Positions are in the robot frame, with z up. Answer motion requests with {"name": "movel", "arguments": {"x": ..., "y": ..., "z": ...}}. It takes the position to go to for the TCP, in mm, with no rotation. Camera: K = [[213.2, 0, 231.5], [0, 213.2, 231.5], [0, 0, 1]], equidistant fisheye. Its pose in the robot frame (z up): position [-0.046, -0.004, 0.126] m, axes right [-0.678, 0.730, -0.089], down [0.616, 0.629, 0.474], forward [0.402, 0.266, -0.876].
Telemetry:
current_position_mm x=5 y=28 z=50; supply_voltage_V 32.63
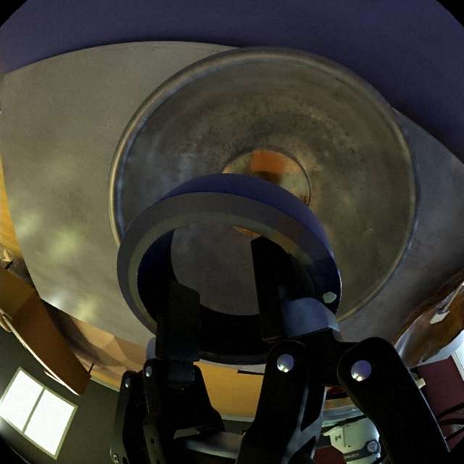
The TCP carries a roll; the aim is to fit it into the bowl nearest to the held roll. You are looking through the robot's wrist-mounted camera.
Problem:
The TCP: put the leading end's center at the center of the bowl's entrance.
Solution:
{"name": "movel", "arguments": {"x": -15, "y": 37, "z": 29}}
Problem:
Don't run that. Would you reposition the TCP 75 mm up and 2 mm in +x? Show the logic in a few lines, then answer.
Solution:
Now at x=5 y=28 z=50
Move by x=2 y=0 z=75
x: 5 + 2 = 7
y: 28 + 0 = 28
z: 50 + 75 = 125
=> {"name": "movel", "arguments": {"x": 7, "y": 28, "z": 125}}
